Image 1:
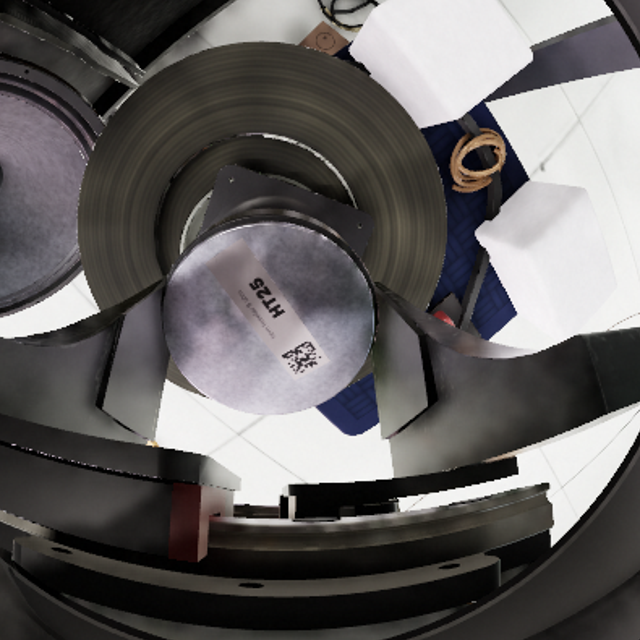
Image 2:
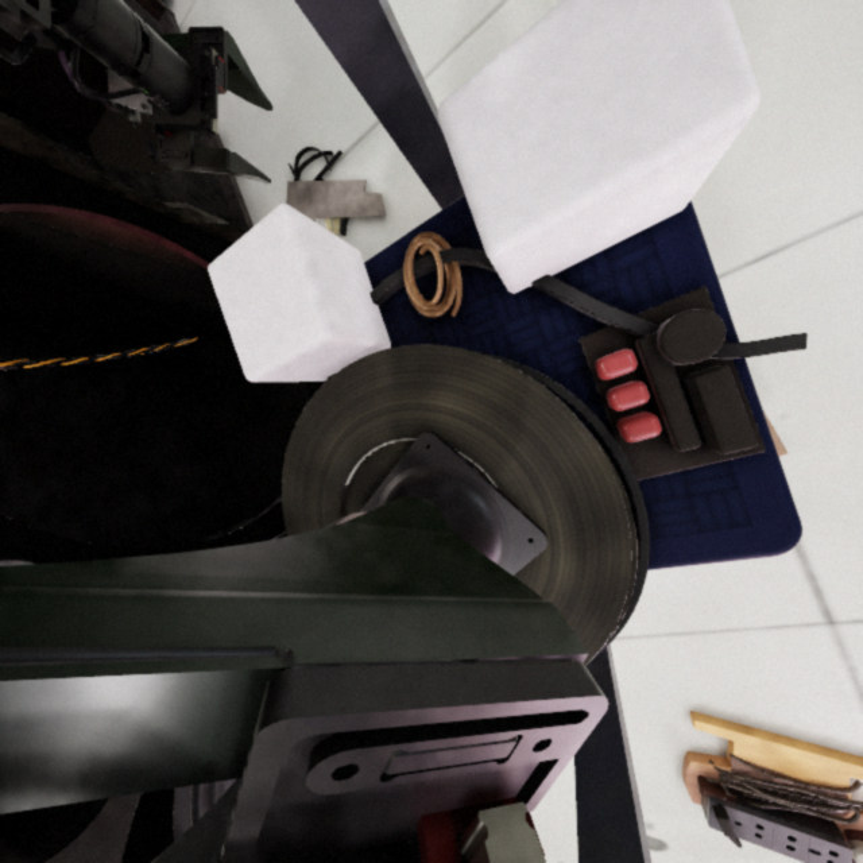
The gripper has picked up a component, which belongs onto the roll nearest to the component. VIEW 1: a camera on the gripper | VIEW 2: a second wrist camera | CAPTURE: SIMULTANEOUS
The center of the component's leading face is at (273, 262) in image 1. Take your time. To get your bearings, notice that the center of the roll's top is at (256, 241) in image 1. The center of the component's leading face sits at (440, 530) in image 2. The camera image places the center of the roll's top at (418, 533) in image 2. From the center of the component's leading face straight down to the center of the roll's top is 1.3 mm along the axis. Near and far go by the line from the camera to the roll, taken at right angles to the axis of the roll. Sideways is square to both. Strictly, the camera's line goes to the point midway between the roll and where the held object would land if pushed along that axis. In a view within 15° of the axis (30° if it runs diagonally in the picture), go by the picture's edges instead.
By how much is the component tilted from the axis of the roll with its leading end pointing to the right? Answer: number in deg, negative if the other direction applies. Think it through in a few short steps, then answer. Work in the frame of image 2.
Leading end at (440, 530)
10 mm back along its center line: (434, 538)
If it were straight, that would be at (434, 538)
The difference has a component of 0.4 px to the right
At about 1.77 px/mm, that's 0.4 / 1.77 = 0.2 mm
Its back end leans asin(0.2 / 10) = 1° that way, so its leading end points to the left
=> -1
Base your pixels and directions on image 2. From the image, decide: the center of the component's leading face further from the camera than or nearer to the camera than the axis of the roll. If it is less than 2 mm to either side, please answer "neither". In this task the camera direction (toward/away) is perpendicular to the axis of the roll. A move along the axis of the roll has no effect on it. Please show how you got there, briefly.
Leading end at (440, 530), roll at (418, 533)
Gap along the axis ≈ 1.3 mm
Pushed straight on, it lands at (440, 529)
Its miss has a component of 18.1 px nearer to the camera
Scale that way ≈ 1.35 px/mm
Offset = 18.1 / 1.35 = 13.4 mm
=> nearer
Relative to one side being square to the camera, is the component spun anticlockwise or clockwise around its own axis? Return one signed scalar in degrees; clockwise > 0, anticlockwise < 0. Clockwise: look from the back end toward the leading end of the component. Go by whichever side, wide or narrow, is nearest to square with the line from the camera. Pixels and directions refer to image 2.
6
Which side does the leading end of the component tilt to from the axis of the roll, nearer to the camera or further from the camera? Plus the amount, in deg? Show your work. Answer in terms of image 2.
If it were straight, the component would be seen about 33° from end-on
It's seen about 34° from end-on
Its back end leans 34 - 33 = 1° further from the camera, so its leading end points nearer to the camera
=> nearer, 1°
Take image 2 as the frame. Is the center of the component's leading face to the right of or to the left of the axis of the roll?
right
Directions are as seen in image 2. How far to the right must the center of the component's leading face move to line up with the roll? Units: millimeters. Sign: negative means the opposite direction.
-8.9
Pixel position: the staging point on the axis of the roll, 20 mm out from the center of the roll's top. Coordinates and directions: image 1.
(253, 248)
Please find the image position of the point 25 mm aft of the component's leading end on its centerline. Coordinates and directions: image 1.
(272, 276)
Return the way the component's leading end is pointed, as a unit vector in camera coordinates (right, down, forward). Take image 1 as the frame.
[0.03, -0.28, 0.96]
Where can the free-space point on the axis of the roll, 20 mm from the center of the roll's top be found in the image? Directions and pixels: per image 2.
(404, 548)
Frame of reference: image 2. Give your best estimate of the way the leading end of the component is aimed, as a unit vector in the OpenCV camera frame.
[0.36, -0.17, 0.92]
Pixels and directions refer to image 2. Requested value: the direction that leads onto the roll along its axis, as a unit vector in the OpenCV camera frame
[0.38, -0.15, 0.91]
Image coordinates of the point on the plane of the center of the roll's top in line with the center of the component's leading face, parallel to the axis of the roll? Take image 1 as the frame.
(274, 262)
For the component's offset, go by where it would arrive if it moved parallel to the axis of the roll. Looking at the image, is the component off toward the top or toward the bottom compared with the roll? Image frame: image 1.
It's off toward the bottom of the image.
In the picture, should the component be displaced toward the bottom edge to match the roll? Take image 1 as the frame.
No
